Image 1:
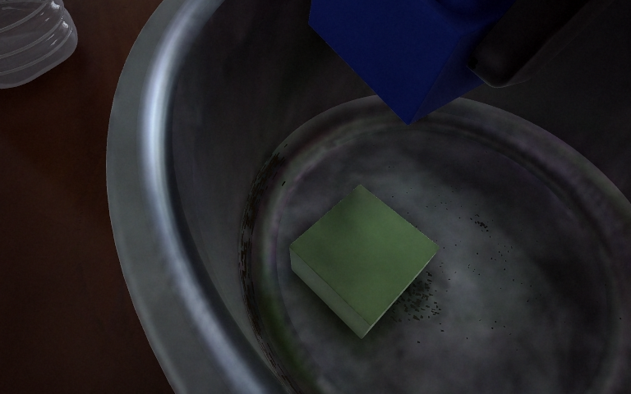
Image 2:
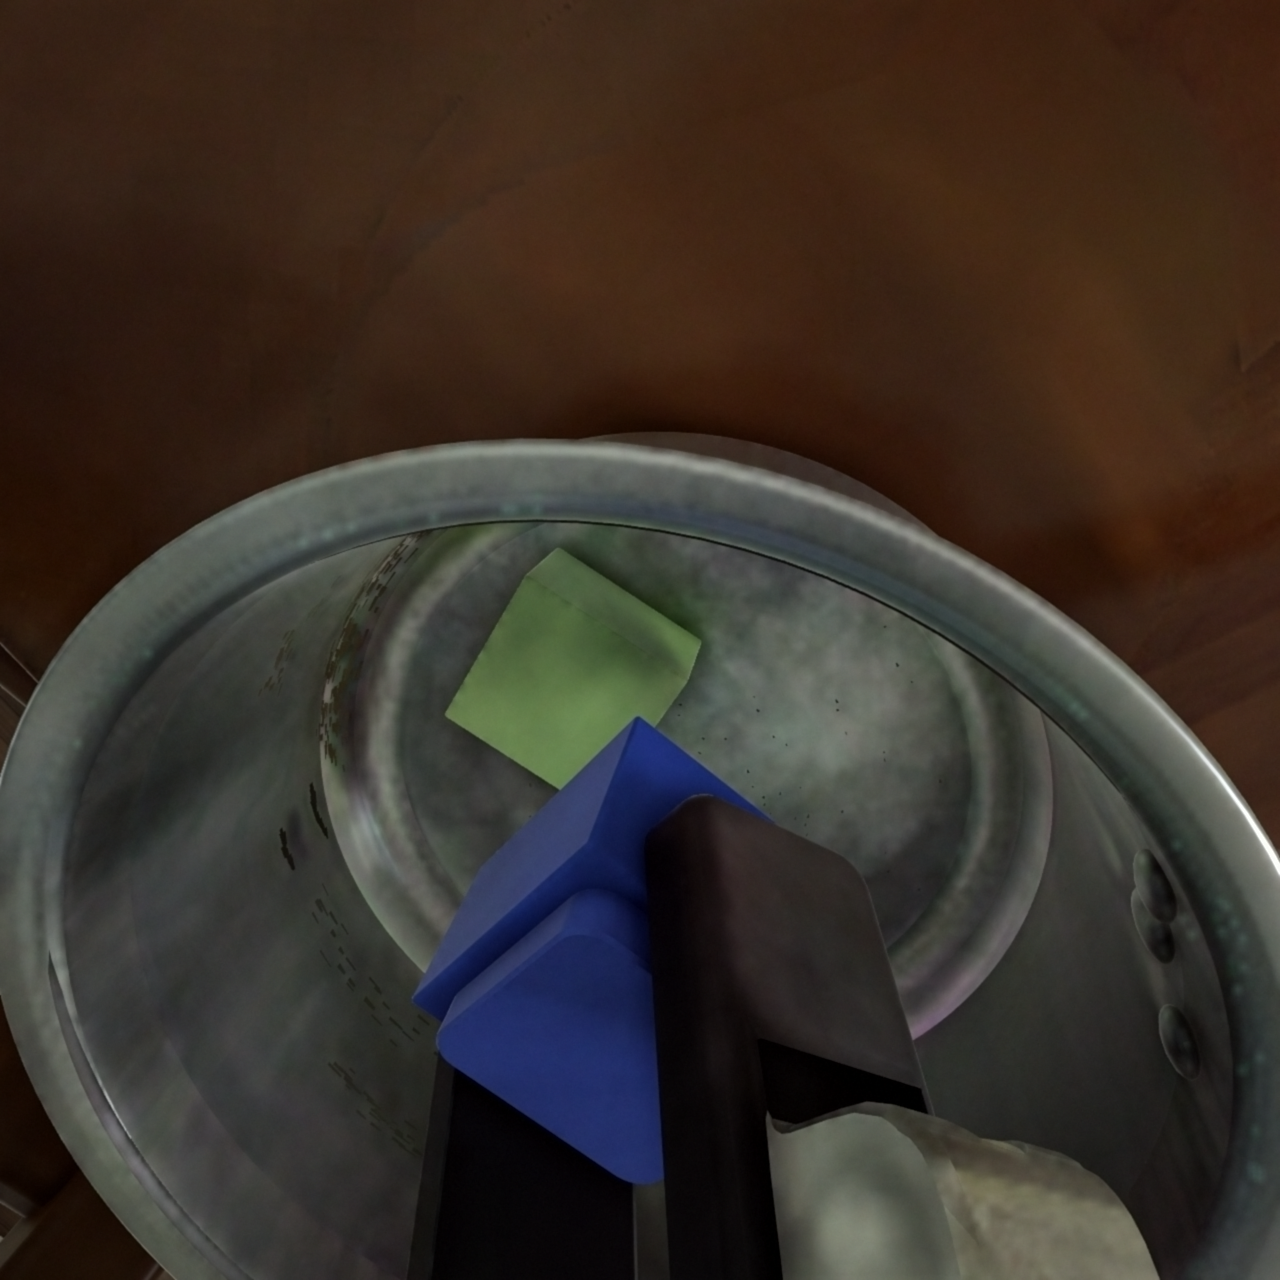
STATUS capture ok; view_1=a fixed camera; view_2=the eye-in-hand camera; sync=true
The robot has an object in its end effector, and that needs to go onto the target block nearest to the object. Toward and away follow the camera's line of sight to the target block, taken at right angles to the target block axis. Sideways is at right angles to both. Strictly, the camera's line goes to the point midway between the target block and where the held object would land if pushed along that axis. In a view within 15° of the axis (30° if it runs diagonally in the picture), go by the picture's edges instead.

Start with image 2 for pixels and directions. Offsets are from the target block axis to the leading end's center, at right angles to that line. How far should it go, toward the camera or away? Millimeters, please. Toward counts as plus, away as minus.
-11.0 mm
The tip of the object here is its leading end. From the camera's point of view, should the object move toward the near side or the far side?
Toward the far side.
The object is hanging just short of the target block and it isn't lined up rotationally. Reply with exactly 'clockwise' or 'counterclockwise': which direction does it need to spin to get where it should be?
counterclockwise
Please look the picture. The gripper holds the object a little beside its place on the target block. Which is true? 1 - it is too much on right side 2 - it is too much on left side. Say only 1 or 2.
1
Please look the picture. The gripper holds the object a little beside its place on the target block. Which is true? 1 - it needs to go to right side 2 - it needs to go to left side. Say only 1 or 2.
2
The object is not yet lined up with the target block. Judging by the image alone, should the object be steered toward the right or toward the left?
Toward the left
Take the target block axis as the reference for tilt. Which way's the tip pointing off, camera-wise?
Toward the camera.
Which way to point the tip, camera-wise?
Away from the camera.
